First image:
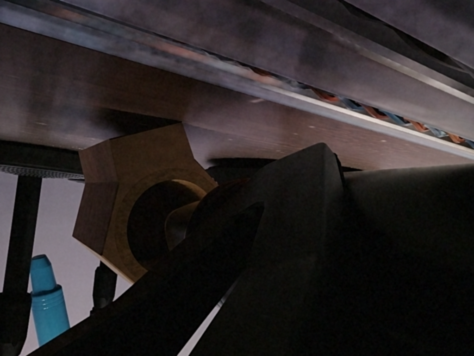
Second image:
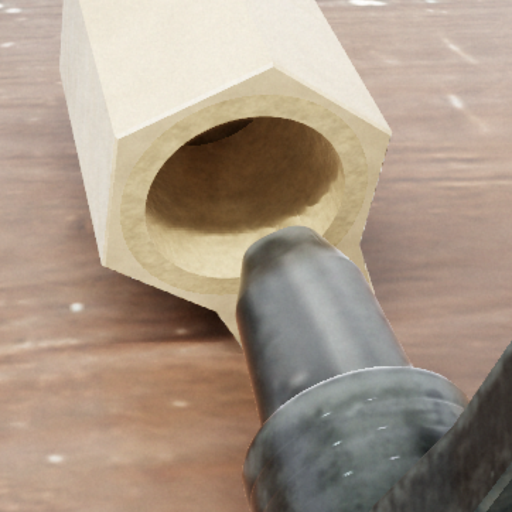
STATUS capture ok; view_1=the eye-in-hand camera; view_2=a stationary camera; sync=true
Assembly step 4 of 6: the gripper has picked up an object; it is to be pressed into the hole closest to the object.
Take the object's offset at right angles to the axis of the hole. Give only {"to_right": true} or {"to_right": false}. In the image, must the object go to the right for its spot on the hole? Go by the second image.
{"to_right": false}
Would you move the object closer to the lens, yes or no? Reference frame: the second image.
Yes
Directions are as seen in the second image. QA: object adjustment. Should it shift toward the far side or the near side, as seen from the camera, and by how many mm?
Near side, 0.7 mm
